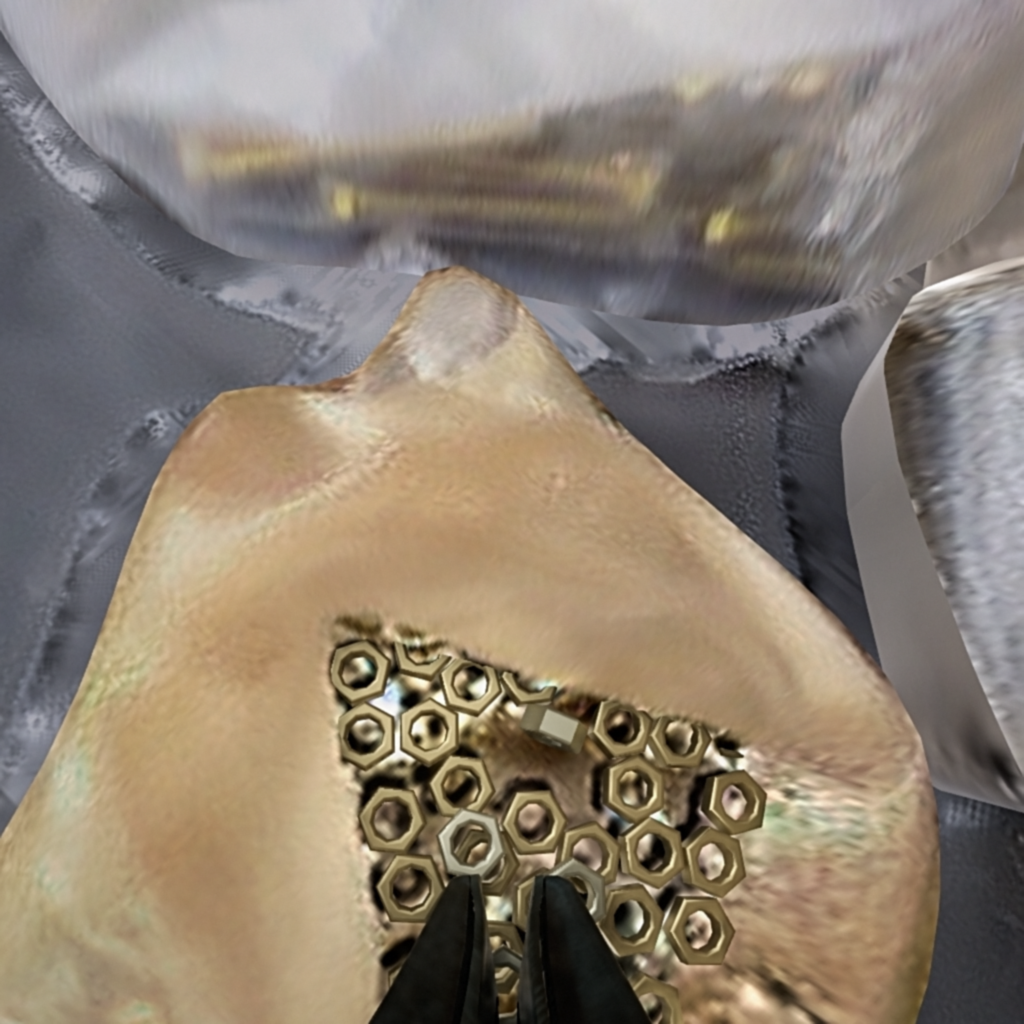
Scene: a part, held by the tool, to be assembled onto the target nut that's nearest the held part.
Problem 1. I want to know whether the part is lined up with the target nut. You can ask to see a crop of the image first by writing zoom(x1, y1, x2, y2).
zoom(420, 874, 570, 1024)
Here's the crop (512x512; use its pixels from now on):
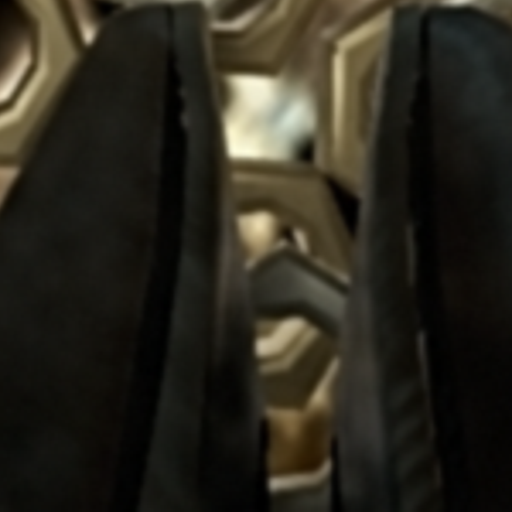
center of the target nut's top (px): [254, 287]
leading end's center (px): [286, 393]
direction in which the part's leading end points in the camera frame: [0.00, 0.43, 0.91]
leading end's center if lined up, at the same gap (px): [290, 334]
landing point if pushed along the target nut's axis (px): [250, 340]

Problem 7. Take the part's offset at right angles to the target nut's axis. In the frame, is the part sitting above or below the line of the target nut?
Below

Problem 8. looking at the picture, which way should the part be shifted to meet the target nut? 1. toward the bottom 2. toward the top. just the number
2

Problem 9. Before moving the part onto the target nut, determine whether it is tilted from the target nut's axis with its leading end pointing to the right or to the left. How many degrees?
right, 8°

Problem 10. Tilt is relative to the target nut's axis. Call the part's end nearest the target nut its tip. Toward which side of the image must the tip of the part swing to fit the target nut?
Left

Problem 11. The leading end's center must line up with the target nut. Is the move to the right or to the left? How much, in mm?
right, 0.1 mm
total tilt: 9°
